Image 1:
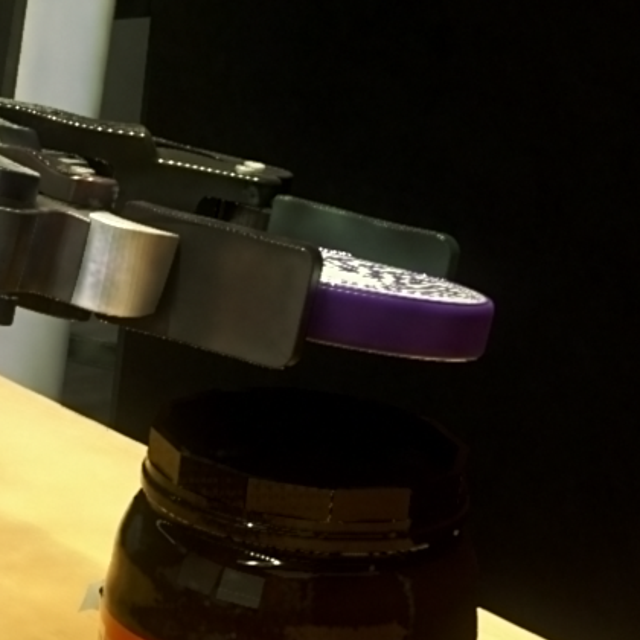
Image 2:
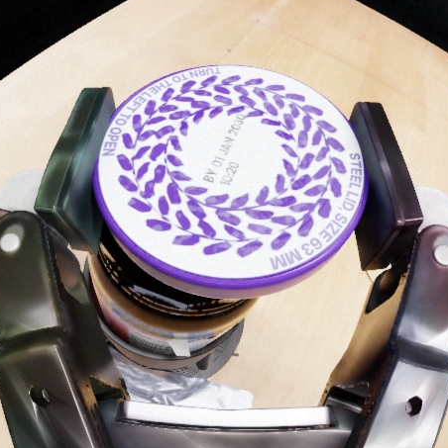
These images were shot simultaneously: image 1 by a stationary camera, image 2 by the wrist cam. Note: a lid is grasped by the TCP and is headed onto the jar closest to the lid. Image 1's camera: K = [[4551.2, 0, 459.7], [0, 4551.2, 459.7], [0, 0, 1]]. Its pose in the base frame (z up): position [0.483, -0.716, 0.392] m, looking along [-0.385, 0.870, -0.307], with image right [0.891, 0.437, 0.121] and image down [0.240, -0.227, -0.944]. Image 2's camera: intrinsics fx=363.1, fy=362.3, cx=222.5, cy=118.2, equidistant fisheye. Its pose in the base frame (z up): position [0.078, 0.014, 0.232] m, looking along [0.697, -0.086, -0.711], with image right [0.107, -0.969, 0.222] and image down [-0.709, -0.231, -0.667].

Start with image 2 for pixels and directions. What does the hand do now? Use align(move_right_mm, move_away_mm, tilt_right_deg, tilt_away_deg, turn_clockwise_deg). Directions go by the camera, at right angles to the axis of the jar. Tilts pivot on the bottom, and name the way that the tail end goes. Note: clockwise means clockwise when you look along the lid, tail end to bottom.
align(-5.9, -0.2, 11, 1, 0)
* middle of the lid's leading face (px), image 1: x=307, y=317
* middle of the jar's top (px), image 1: x=311, y=436
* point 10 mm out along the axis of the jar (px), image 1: x=317, y=385
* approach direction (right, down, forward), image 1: [-0.12, 0.94, 0.31]
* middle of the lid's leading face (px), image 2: x=230, y=173
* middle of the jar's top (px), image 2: x=193, y=210
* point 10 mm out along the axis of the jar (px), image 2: x=198, y=193
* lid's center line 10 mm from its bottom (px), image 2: x=232, y=148
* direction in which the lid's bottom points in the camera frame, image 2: [-0.03, 0.71, 0.71]
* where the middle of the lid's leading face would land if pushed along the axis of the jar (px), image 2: x=211, y=216
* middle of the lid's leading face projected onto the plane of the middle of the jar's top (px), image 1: x=292, y=442
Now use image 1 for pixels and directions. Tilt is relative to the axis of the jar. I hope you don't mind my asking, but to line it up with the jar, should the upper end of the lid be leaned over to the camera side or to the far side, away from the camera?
Camera side
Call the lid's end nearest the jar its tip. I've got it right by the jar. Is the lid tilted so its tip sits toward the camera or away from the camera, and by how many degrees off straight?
Tip toward the camera, 10°
